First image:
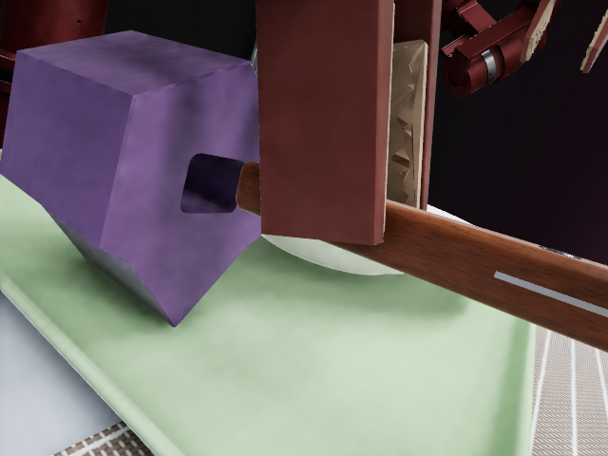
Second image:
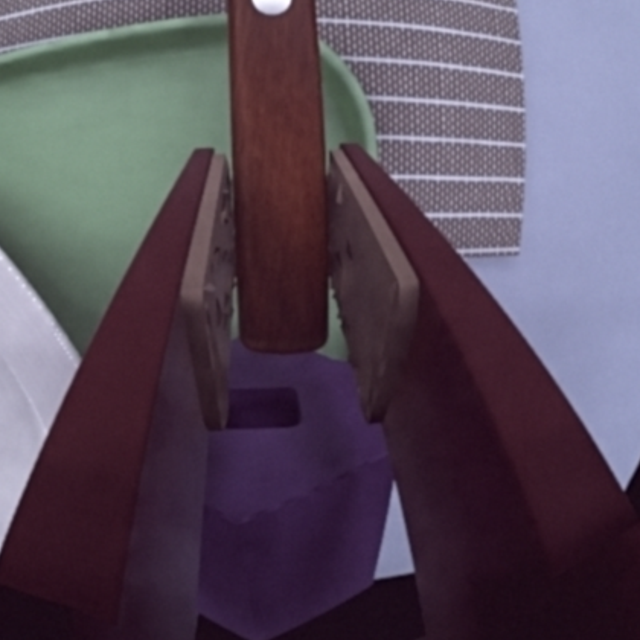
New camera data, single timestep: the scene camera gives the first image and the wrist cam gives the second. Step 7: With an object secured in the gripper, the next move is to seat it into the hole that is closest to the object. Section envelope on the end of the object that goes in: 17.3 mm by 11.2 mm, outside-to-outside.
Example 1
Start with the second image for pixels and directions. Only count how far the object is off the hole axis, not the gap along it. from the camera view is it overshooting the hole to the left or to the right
to the right
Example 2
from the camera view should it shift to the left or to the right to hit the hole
to the left
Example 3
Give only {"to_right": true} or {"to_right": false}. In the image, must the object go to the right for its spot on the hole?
{"to_right": false}
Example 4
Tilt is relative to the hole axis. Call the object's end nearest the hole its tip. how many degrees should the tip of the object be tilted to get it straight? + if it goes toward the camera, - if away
+5°
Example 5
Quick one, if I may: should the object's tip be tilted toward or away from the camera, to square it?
Toward
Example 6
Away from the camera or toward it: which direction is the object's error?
Toward the camera.
